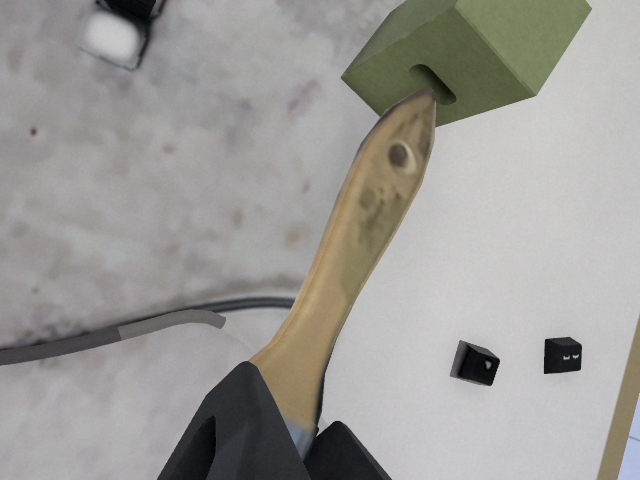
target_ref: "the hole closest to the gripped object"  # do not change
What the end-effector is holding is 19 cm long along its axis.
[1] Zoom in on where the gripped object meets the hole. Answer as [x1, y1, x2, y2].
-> [300, 10, 500, 210]
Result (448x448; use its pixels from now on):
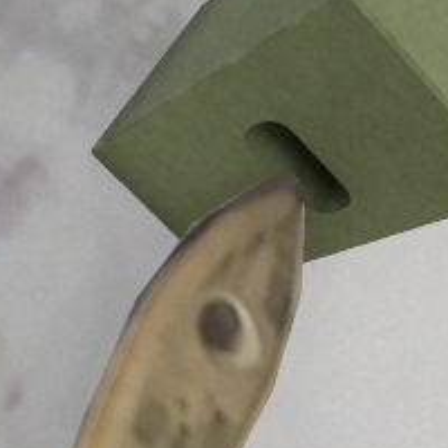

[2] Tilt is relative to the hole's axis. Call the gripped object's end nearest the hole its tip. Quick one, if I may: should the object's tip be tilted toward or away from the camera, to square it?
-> Toward

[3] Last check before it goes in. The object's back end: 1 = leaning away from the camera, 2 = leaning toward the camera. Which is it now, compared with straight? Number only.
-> 2

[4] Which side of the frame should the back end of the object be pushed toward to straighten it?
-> Left

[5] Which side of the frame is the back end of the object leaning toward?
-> Right

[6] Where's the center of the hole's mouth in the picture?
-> [296, 168]

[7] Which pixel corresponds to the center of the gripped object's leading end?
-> [286, 181]

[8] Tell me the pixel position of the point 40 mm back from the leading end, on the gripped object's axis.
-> [193, 378]

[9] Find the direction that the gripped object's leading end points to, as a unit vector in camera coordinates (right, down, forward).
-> [0.40, -0.78, 0.47]

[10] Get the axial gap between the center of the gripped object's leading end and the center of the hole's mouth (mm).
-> 3.1 mm

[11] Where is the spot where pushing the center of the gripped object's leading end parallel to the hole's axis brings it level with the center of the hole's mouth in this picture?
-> [296, 166]

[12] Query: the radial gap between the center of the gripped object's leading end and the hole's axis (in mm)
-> 0.5 mm
